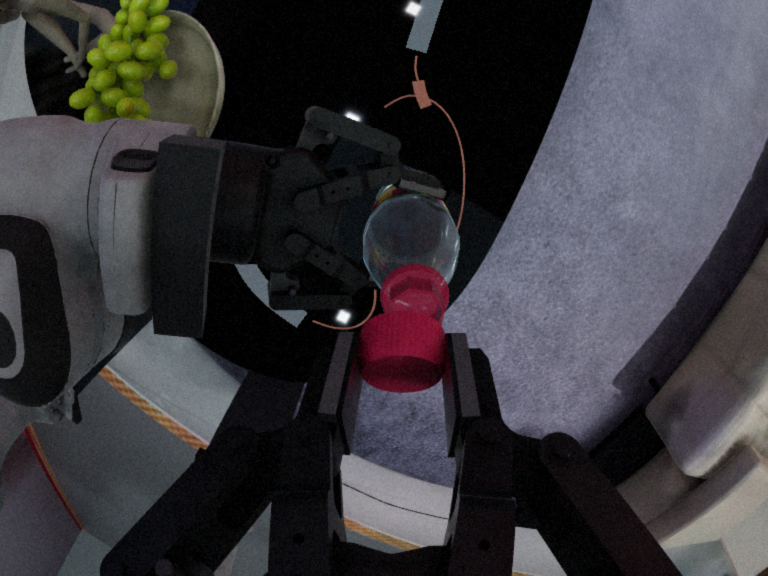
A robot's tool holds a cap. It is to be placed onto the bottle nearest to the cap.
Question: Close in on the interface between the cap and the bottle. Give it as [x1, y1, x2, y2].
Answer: [290, 240, 470, 420]
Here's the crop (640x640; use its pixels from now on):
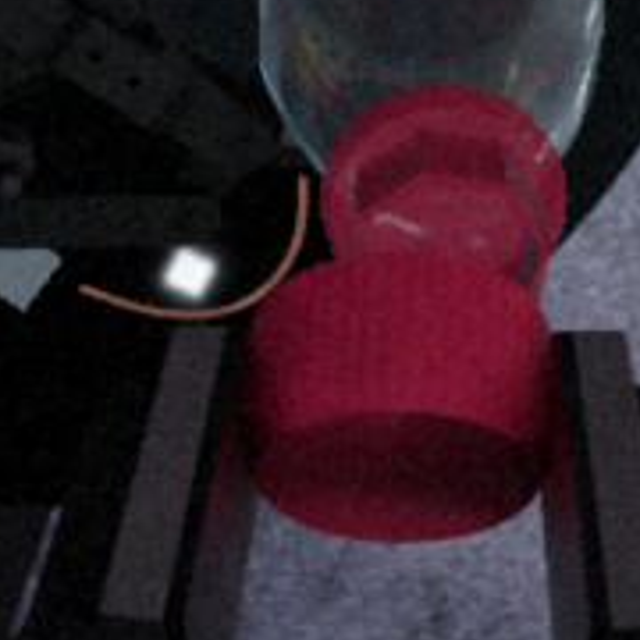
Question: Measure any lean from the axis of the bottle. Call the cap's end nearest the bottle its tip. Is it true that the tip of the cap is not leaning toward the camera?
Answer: No
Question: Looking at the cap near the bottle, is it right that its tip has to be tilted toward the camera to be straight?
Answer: No
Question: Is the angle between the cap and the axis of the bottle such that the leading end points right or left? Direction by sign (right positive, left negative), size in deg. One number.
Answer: 1
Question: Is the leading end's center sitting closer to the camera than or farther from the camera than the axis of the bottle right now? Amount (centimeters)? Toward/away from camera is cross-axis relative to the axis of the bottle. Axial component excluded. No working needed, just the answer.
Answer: closer, 0.36 cm
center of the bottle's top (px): (446, 267)
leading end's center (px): (400, 343)
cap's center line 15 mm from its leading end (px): (397, 474)
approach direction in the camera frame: [0.05, -0.44, 0.90]
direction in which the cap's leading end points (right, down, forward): [0.05, -0.75, 0.66]
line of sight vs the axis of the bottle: 30°
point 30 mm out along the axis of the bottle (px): (453, 422)
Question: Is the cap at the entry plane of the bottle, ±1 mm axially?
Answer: no
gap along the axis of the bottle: 2.14 cm
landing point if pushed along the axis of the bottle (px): (402, 241)
